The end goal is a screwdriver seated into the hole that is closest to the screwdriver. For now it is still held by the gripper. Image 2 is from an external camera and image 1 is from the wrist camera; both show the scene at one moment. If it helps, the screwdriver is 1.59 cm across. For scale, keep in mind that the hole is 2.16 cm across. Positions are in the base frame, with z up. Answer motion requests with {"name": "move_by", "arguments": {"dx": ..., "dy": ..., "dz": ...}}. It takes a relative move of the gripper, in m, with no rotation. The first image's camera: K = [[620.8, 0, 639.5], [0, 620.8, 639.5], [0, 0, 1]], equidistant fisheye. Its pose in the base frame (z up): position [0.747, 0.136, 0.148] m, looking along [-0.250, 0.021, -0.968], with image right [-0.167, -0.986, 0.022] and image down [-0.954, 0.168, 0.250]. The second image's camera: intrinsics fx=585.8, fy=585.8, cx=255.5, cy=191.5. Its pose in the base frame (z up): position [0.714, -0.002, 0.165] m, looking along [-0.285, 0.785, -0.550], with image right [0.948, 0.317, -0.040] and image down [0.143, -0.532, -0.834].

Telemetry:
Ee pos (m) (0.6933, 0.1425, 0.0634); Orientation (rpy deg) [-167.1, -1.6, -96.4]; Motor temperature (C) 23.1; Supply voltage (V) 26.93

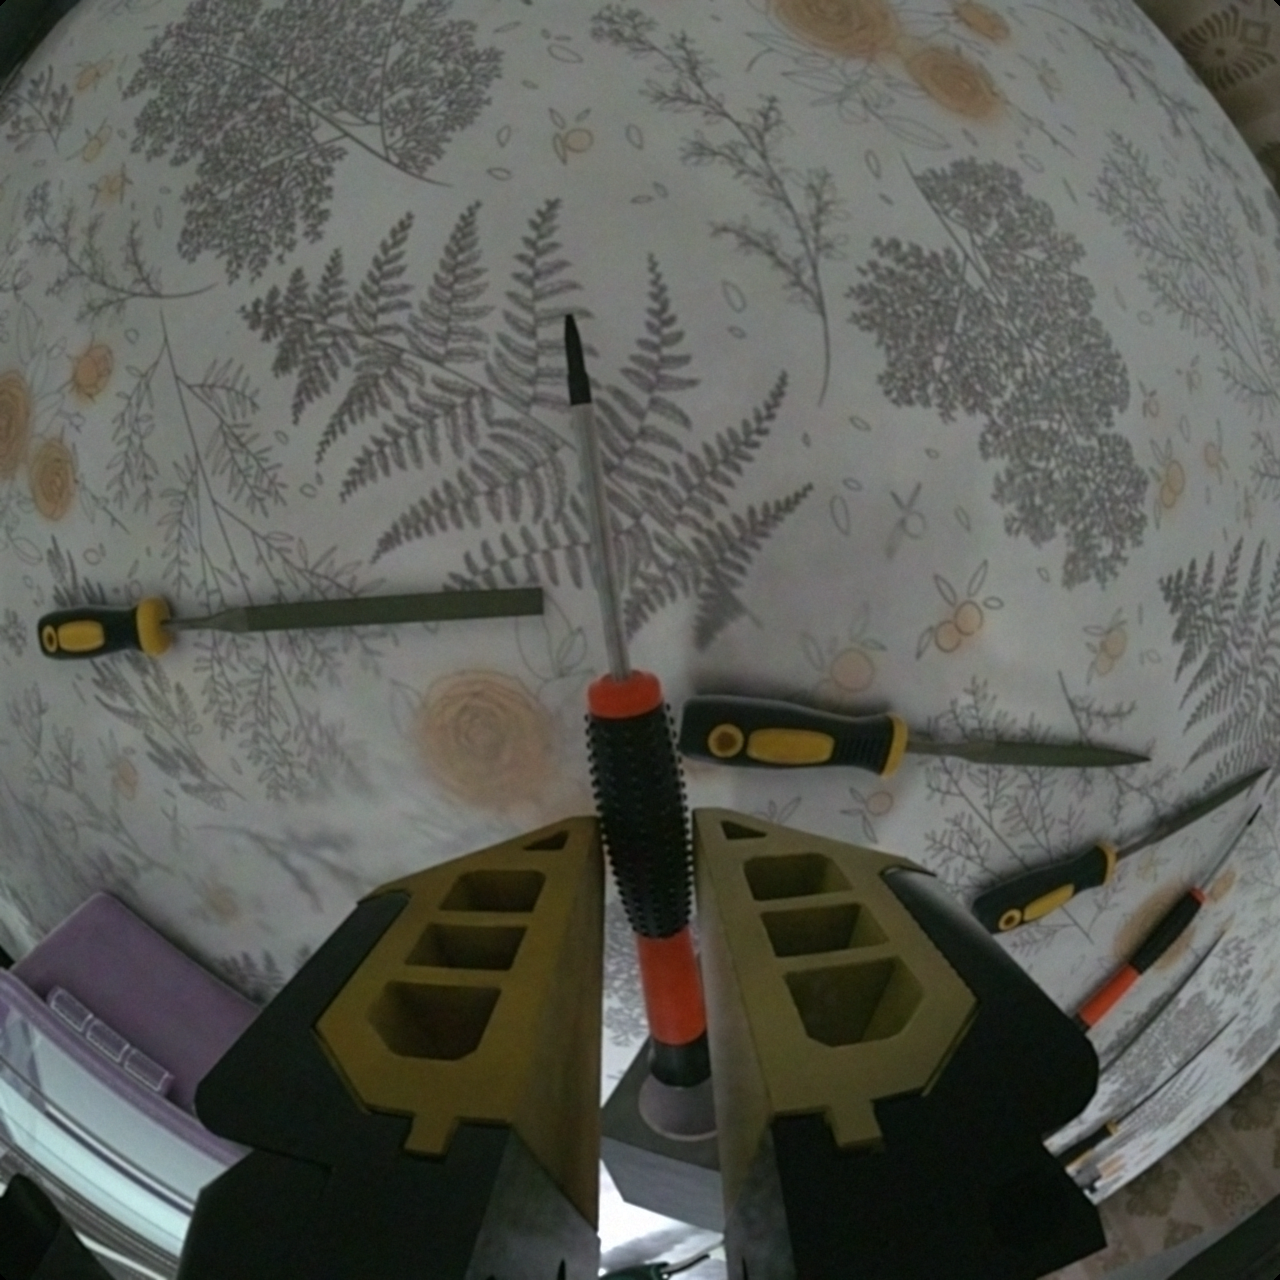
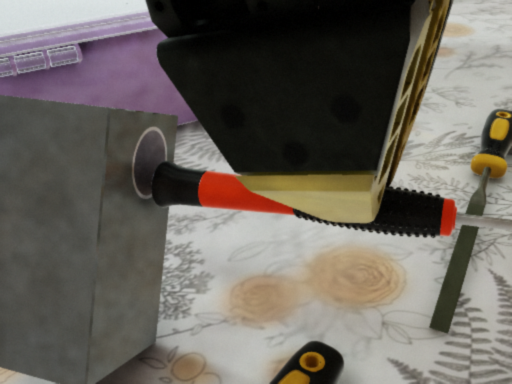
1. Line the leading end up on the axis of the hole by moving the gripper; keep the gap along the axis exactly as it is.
{"name": "move_by", "arguments": {"dx": 0.0000, "dy": -0.0012, "dz": 0.0084}}
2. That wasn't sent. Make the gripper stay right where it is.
{"name": "move_by", "arguments": {"dx": 0.0000, "dy": 0.0000, "dz": 0.0000}}
